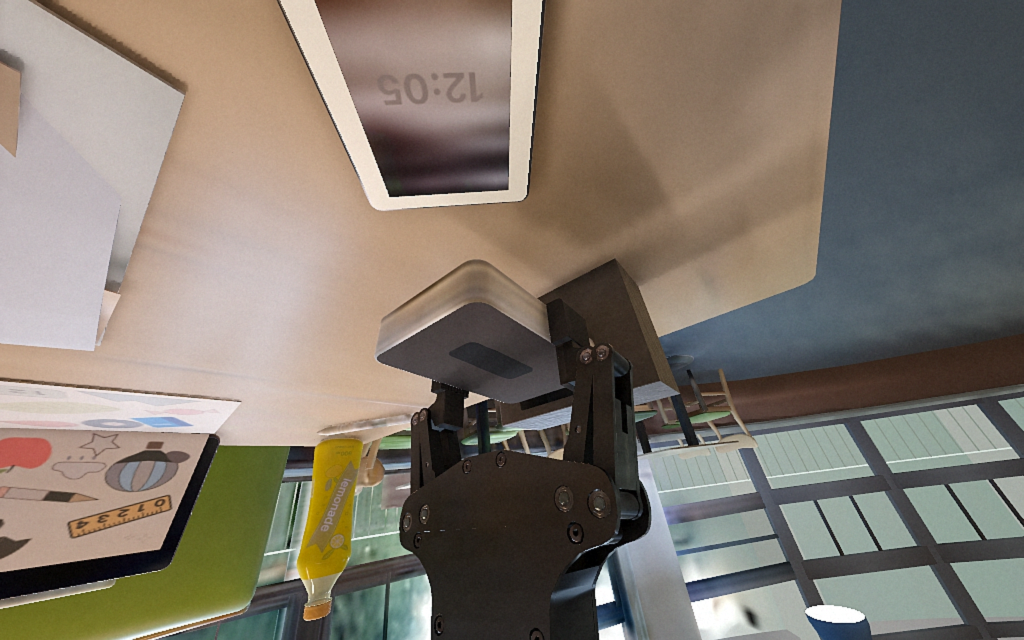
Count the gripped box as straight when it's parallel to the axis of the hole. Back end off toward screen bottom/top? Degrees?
Toward screen top, 4°
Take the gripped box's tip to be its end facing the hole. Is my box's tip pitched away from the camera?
No.
